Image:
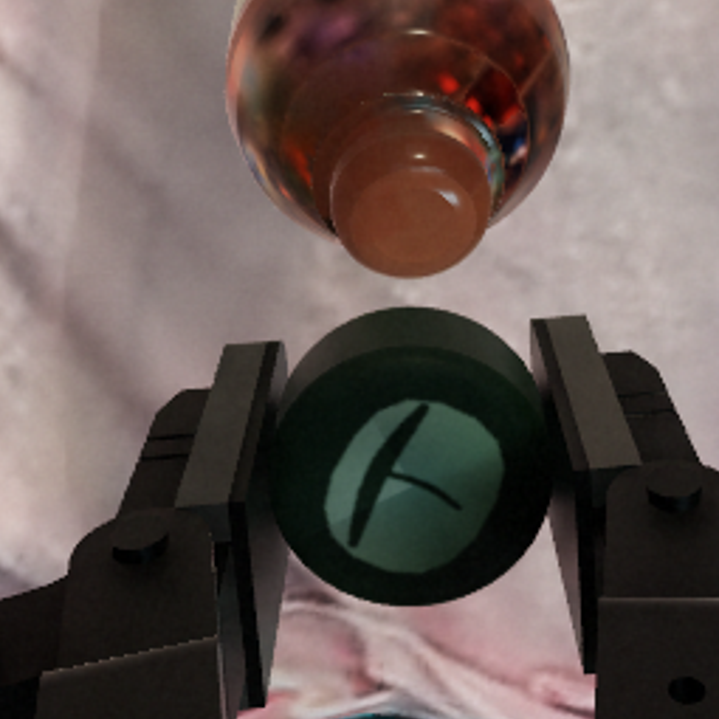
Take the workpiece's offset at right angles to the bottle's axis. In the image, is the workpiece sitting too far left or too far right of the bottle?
Left
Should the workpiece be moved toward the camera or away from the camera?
away from the camera
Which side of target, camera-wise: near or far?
Near.
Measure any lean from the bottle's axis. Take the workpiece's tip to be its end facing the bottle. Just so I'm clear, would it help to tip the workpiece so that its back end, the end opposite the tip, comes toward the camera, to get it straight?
No
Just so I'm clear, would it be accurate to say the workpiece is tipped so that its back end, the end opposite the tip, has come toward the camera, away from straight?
Yes
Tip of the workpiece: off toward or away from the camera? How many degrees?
Away, 16°
